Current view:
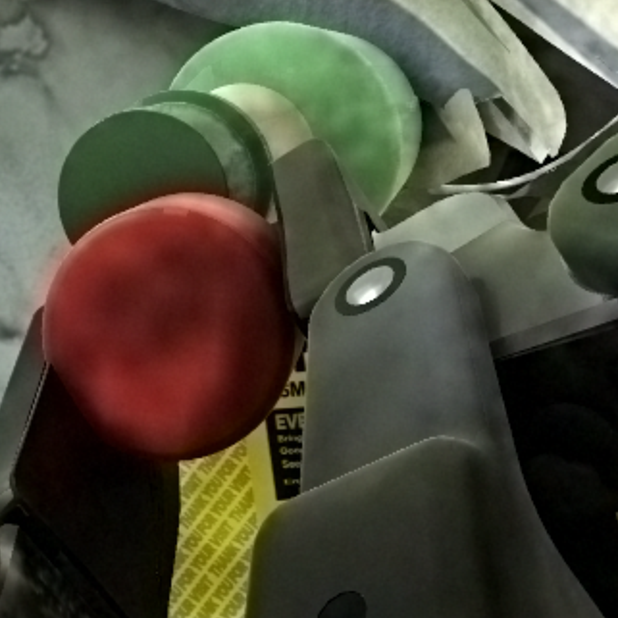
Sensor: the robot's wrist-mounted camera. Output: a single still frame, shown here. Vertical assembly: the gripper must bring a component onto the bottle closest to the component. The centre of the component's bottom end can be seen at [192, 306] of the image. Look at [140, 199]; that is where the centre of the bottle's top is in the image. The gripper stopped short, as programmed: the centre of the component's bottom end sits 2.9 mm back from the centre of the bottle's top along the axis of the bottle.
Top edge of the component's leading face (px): [192, 189]
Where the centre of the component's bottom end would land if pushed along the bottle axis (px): [198, 301]

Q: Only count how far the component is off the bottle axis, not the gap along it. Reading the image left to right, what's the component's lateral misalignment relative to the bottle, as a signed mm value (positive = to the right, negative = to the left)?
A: +7 mm

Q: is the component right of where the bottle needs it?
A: yes

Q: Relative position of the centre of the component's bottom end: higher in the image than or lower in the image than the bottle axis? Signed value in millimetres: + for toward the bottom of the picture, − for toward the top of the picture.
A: +12

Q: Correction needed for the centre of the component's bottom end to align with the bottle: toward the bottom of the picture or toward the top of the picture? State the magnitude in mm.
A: 12 mm up

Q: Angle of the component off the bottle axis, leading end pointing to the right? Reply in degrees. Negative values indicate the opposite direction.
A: 0
